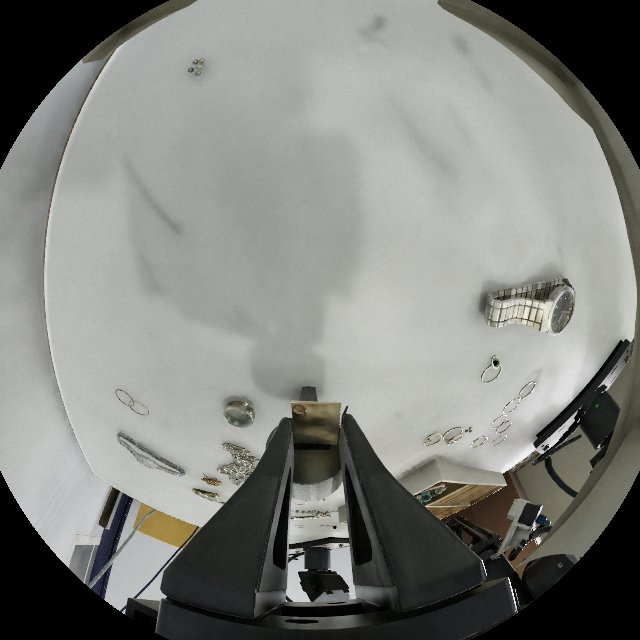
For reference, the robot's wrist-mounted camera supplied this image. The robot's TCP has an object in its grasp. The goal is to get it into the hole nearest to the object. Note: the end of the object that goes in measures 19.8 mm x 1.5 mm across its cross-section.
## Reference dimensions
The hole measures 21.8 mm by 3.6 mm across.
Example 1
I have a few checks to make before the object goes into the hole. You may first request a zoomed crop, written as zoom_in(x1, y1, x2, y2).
zoom_in(270, 390, 380, 500)
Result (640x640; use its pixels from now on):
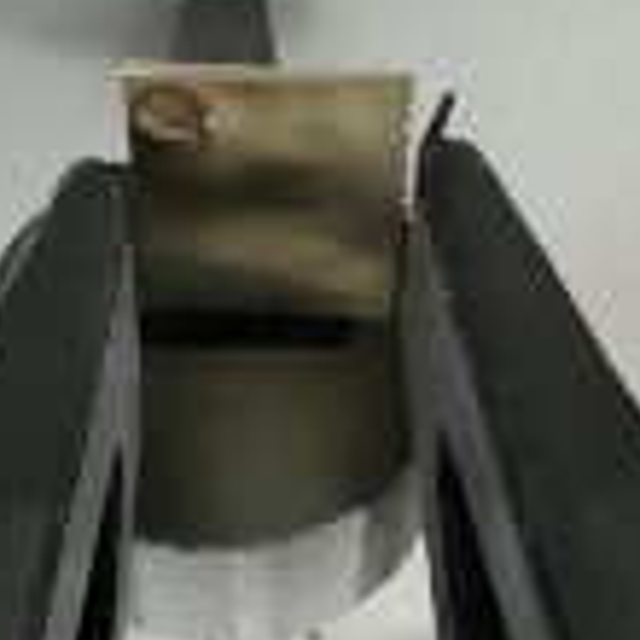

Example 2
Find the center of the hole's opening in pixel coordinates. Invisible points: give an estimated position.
(218, 329)

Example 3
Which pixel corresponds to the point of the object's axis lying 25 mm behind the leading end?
(250, 117)

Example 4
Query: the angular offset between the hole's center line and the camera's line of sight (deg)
31°

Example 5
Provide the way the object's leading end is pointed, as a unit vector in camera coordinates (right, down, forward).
[0.04, 0.86, 0.50]

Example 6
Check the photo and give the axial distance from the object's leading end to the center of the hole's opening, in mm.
1.6 mm

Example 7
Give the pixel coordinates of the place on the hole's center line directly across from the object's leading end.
(217, 318)

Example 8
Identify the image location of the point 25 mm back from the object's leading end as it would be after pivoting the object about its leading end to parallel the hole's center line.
(270, 112)

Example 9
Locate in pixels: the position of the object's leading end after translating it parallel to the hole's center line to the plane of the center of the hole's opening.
(269, 319)

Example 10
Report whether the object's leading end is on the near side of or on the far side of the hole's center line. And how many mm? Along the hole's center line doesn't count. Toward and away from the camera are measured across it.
far side, 0.9 mm

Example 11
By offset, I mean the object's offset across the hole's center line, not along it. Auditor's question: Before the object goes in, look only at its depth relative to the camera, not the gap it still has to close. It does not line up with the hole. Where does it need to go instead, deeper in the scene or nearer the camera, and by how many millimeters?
Nearer the camera, 0.9 mm

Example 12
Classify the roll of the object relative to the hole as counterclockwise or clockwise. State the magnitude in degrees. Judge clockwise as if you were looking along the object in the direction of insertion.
clockwise, 5°

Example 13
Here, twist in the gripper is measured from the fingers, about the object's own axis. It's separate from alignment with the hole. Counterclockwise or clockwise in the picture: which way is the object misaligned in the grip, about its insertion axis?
clockwise

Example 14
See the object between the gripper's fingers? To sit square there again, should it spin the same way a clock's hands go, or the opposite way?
It should spin the opposite way to a clock's hands, by 5°.

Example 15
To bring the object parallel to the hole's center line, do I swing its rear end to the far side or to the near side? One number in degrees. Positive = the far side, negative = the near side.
1

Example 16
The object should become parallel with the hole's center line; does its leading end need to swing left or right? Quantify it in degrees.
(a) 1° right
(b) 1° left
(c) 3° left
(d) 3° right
c
